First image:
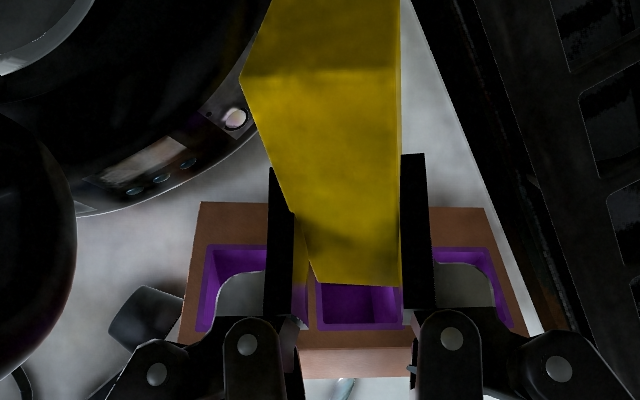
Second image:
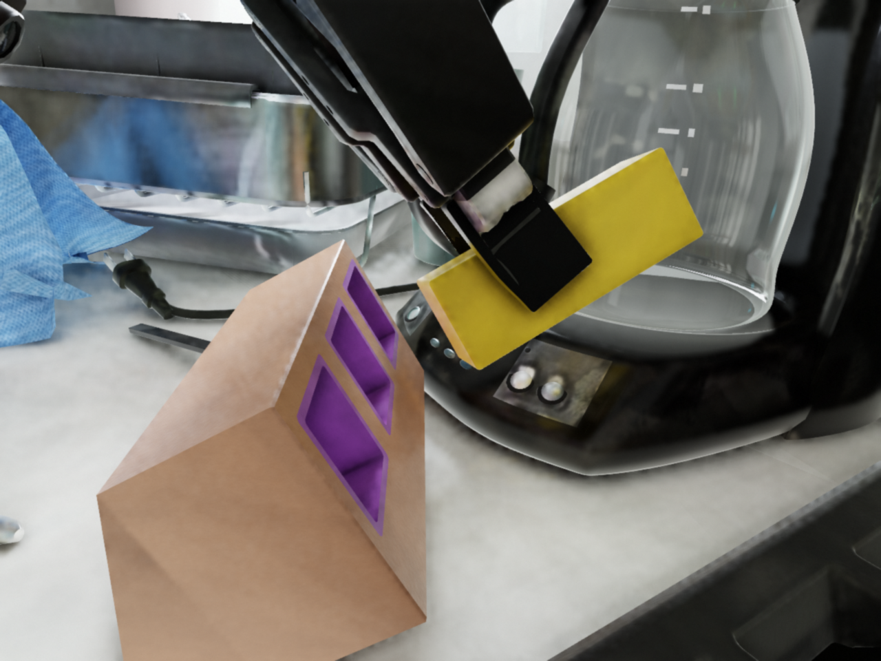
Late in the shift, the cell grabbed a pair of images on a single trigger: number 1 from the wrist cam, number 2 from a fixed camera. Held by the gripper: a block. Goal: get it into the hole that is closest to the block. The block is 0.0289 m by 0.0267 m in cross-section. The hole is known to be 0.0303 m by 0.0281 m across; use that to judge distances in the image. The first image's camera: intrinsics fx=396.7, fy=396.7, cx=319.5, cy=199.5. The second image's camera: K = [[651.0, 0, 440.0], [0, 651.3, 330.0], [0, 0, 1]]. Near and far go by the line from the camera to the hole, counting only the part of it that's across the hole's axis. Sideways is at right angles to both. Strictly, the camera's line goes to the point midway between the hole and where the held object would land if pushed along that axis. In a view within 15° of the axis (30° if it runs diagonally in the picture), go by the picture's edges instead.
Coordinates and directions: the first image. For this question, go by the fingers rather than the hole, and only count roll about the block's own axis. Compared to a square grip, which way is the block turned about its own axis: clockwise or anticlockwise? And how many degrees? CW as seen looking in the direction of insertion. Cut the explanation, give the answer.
6° clockwise
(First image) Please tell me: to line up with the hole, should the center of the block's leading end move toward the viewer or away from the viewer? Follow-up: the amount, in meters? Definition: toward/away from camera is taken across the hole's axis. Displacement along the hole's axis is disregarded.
0.0002 m toward
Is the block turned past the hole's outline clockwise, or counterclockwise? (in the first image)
clockwise
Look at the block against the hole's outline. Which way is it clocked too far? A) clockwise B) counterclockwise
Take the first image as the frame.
A
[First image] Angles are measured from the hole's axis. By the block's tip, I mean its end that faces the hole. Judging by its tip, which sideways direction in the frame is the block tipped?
Right
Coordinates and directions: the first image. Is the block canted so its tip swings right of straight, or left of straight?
Right
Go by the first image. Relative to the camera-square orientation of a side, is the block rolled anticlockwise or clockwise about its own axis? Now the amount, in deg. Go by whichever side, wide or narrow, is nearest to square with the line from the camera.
13° clockwise
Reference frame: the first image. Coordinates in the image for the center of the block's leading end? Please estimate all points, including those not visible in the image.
(361, 246)
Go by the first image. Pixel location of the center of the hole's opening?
(357, 285)
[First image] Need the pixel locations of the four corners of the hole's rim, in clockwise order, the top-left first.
(319, 250), (386, 251), (398, 323), (323, 323)
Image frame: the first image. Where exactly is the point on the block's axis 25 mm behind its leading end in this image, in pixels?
(353, 201)
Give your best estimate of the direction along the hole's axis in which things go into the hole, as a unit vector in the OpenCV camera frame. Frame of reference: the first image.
[-0.10, 0.60, 0.79]
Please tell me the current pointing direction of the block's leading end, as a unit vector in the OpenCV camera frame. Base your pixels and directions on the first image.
[0.17, 0.61, 0.78]
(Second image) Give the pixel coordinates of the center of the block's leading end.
(445, 323)
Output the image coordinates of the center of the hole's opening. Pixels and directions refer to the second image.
(363, 363)
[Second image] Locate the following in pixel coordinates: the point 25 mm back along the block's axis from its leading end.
(516, 281)
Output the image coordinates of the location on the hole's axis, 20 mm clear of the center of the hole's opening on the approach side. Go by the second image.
(422, 333)
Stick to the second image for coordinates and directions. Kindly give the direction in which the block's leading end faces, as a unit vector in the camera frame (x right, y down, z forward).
[-0.86, 0.51, -0.11]
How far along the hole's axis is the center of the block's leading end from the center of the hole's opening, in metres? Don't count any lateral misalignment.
0.0268 m
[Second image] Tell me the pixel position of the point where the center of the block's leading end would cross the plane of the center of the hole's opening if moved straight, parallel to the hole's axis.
(366, 363)
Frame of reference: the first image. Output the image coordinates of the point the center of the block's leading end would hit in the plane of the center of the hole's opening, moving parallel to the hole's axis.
(348, 281)
